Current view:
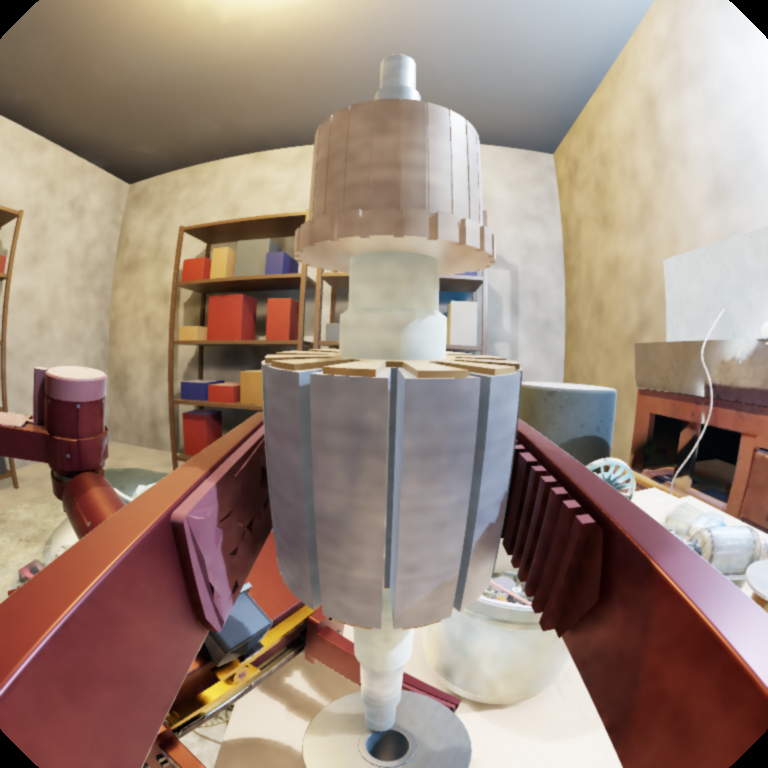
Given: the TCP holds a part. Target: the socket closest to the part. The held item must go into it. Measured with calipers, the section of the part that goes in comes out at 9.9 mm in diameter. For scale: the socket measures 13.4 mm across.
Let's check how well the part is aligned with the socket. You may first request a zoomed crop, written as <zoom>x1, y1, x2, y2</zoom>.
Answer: <zoom>320, 648, 440, 768</zoom>
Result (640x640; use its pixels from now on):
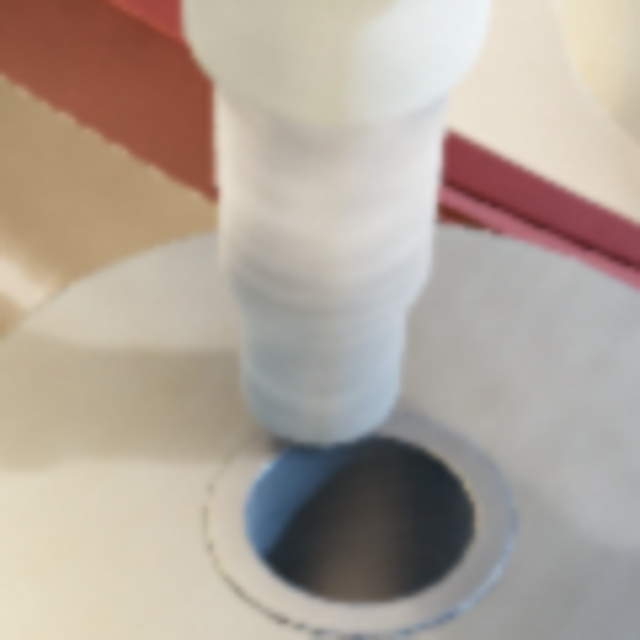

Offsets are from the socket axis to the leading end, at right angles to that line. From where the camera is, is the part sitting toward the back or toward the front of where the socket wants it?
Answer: back

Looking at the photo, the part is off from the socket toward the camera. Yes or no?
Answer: No

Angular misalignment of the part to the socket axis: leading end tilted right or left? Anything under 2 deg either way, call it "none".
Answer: none

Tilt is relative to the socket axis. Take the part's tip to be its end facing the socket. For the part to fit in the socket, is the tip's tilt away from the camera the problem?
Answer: Yes

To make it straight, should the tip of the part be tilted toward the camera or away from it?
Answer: The tip should be tilted 5° toward the camera.

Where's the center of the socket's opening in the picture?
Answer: (360, 517)

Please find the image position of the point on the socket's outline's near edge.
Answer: (354, 603)

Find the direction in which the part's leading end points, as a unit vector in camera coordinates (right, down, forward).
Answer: [-0.02, 0.99, 0.15]

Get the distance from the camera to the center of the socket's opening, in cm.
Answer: 13.7 cm

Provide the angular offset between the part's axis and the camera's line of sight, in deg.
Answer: 27 deg

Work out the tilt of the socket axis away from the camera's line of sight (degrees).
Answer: 28 deg

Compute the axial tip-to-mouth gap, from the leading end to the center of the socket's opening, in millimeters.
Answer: 1.5 mm

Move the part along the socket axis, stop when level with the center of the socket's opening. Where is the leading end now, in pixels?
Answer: (318, 400)

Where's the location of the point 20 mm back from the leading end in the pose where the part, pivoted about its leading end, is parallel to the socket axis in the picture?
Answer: (329, 229)
